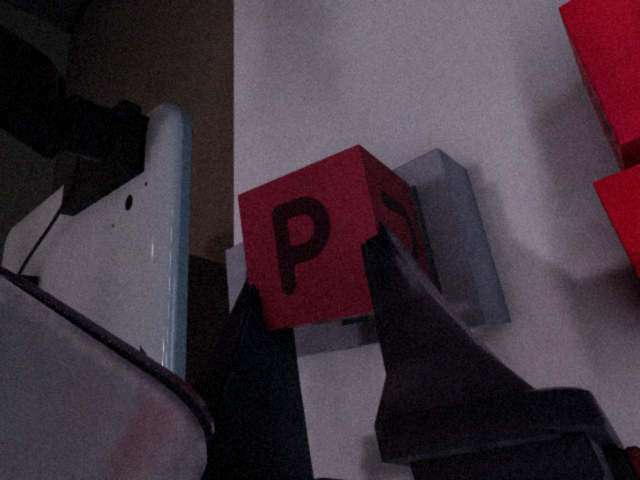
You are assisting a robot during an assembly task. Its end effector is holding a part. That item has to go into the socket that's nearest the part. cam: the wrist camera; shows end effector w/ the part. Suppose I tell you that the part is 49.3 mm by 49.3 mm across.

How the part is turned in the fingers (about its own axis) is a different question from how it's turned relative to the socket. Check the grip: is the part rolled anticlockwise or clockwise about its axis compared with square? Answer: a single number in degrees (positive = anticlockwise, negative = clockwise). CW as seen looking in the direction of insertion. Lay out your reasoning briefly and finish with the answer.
Across its leading end, its midline runs from (355,202) to (378,314)
Square in the fingers, that would run from (348,204) to (386,312)
So it's rolled about 8° clockwise
So: -8
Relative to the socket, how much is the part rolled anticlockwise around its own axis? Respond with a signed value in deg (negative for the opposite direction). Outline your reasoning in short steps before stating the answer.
Across its leading end, its midline runs from (355,202) to (378,314)
Matched to the socket, that would run from (354,202) to (379,313)
So it's rolled about 1° clockwise
So: -1
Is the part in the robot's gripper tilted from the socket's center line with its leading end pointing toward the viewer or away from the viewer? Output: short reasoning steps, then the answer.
If it were straight, the part would be seen about 35° from end-on
It's seen about 24° from end-on
Its rear end leans 35 - 24 = 11° toward the viewer, so its leading end points away from the viewer
So: away
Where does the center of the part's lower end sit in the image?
(366,256)
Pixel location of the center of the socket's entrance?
(377,258)
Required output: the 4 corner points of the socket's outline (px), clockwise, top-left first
(325,224), (415,184), (444,303), (341,326)
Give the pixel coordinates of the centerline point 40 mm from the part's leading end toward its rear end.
(318,246)
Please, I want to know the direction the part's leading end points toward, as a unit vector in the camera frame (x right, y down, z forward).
[0.51, 0.12, 0.85]
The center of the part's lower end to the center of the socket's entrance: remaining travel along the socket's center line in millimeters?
9.3 mm
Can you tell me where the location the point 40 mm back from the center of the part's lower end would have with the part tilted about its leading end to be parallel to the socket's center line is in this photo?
(302,243)
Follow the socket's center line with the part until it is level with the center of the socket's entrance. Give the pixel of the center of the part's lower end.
(378,258)
